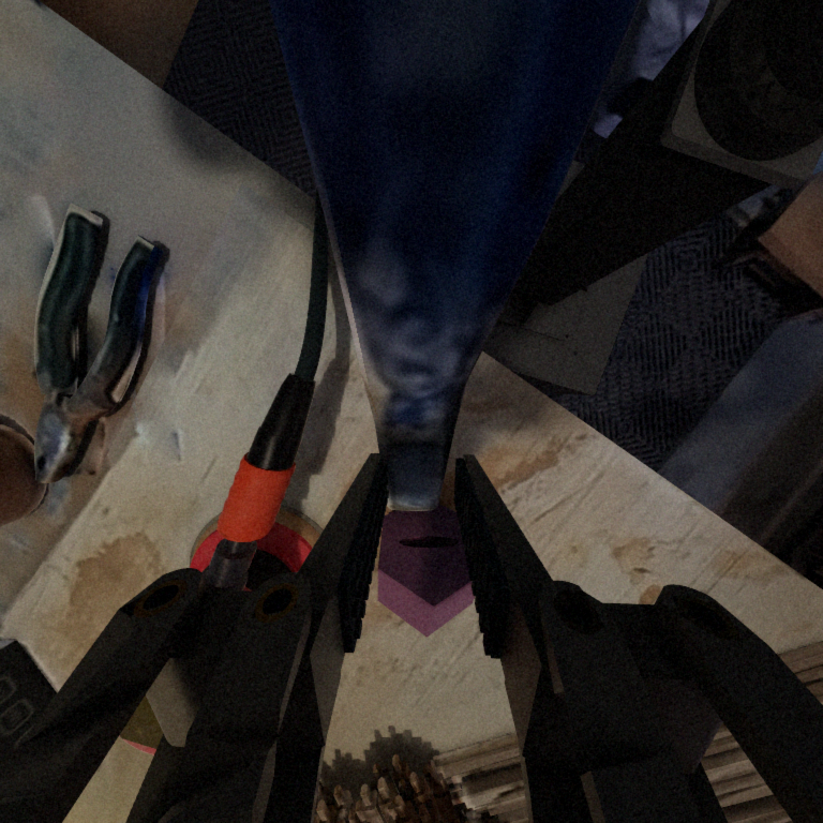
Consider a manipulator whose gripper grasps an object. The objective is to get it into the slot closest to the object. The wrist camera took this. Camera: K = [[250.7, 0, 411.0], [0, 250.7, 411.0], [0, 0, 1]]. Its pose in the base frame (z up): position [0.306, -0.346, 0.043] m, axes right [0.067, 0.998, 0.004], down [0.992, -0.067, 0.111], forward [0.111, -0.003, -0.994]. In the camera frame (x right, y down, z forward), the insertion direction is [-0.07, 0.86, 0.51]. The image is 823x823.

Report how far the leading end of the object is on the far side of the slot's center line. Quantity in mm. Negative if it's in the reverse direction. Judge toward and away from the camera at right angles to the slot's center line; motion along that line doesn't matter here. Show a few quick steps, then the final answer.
Leading end at (412, 510), slot at (429, 541)
Gap along the axis ≈ 9.0 mm
Pushed straight in, it lands at (411, 520)
Its miss has a component of 17.8 px away from the camera
Scale that way ≈ 1.65 px/mm
Offset = 17.8 / 1.65 = 10.8 mm
Answer: 10.8

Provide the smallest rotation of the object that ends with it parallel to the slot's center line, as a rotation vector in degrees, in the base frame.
[-3, -19, -1]

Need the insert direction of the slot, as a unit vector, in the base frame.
[0.90, -0.13, -0.41]

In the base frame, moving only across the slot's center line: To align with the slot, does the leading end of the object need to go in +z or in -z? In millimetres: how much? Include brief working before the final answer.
Move right ≈ 11.6 mm, along [0.19, 0.98, 0.12]
Move away from the camera ≈ -10.8 mm, along [-0.39, 0.18, -0.90]
z: 11.6 × 0.12 + -10.8 × -0.9 = 11.1 mm
Answer: +z, 11.1 mm

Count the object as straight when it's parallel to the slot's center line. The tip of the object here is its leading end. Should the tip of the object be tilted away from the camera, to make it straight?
No

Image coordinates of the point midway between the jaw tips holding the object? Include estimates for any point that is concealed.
(421, 479)

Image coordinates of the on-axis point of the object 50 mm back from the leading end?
(416, 468)

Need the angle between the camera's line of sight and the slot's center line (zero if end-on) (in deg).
33°

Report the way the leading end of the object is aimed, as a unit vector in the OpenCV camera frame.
[-0.04, 0.64, 0.77]

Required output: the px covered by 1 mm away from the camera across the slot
1.8
